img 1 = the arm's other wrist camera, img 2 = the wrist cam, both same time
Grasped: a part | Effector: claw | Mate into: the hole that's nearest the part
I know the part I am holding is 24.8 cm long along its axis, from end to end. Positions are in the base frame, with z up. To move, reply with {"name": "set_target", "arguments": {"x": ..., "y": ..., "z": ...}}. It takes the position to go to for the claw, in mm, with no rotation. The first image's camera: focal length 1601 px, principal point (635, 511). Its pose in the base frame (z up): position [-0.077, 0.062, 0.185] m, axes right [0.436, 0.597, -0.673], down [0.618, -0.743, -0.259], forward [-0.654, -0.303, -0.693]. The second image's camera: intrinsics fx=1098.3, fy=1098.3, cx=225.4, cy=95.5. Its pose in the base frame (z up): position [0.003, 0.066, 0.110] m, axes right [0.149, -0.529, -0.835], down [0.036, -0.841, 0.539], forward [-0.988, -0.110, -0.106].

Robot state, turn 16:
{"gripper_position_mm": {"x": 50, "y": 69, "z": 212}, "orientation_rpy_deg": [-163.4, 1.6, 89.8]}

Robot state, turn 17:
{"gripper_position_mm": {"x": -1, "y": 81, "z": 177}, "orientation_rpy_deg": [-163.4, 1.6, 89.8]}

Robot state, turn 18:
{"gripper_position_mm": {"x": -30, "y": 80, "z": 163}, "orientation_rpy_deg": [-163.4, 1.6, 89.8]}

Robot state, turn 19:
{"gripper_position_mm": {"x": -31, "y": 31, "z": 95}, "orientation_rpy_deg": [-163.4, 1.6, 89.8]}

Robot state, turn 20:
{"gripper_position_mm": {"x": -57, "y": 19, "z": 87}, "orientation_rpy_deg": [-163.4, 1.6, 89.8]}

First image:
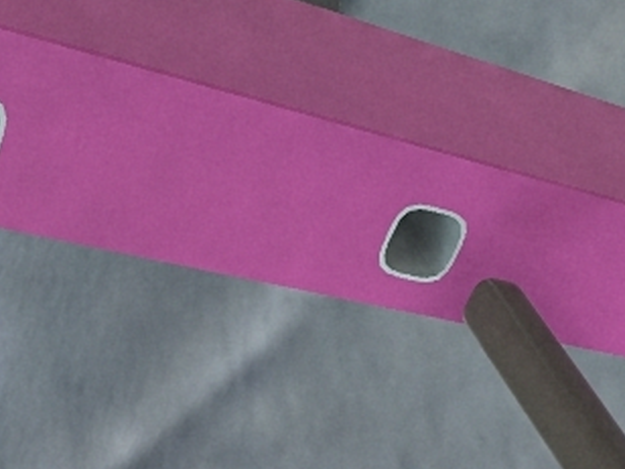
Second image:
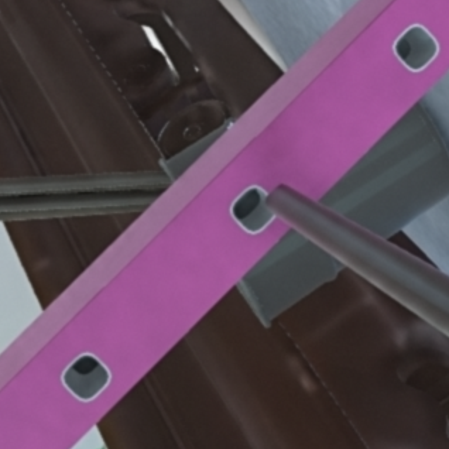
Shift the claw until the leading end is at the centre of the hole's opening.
{"name": "set_target", "arguments": {"x": -65, "y": 19, "z": 92}}
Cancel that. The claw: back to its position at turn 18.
{"name": "set_target", "arguments": {"x": -30, "y": 80, "z": 163}}
